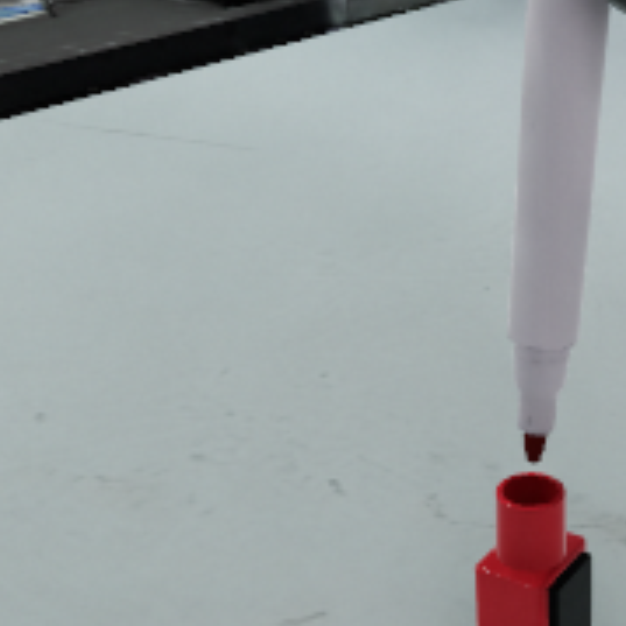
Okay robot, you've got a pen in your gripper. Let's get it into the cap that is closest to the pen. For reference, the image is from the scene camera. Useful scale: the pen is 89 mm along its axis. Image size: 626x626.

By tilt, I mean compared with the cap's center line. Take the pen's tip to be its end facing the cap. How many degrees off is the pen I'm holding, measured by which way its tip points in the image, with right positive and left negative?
-5°
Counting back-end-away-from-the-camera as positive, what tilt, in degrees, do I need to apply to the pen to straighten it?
-2 degrees
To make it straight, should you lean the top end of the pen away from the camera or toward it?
toward
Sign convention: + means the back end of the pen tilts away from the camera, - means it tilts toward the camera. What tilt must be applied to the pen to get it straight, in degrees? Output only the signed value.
-2
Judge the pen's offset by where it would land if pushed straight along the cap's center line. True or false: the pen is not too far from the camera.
False
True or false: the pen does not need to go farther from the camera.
True
